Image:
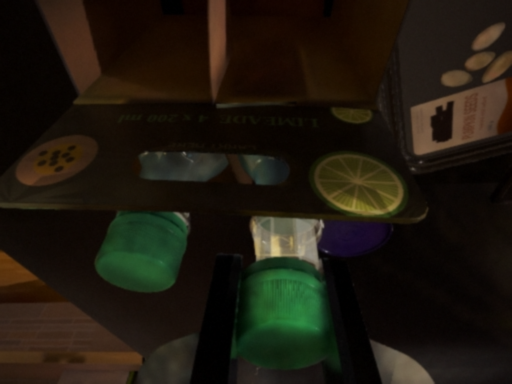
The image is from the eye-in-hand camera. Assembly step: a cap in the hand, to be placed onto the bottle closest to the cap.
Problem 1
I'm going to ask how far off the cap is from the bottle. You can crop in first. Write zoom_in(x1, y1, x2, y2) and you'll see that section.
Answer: zoom_in(200, 200, 380, 380)
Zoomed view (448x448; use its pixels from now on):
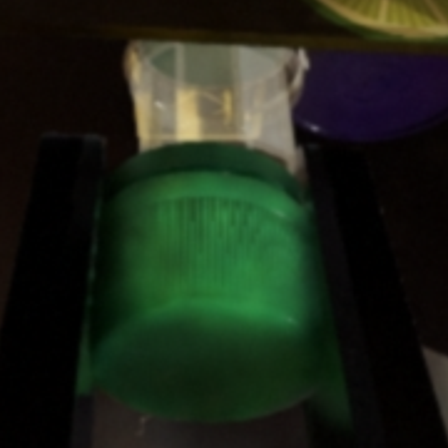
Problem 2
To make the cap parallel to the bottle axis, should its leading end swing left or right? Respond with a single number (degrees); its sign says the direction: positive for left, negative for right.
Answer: 0
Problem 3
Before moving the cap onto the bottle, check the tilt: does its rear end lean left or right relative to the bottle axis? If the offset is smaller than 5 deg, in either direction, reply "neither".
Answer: neither
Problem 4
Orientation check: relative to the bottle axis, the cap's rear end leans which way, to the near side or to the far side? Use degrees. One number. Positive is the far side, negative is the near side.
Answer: -8
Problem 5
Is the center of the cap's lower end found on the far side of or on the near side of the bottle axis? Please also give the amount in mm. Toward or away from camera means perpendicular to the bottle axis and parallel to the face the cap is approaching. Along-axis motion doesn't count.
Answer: Near side, 1.8 mm
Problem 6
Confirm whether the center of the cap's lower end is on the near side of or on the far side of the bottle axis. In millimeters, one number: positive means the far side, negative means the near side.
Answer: -1.8
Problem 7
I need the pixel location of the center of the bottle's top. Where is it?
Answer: [219, 178]
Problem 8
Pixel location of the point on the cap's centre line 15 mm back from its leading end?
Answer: [203, 332]
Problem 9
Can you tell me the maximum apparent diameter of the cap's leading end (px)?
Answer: 208 px
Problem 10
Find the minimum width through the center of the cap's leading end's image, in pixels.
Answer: 126 px
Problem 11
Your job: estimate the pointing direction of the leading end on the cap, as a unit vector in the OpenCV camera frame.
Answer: [0.04, -0.60, 0.80]
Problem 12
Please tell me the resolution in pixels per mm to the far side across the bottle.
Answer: 4.1
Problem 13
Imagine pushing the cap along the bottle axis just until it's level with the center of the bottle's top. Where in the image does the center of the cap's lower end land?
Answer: [199, 171]
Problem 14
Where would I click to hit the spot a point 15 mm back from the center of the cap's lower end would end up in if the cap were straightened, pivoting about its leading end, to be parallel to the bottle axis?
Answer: [203, 341]
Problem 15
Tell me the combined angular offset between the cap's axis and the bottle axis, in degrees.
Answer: 8 deg
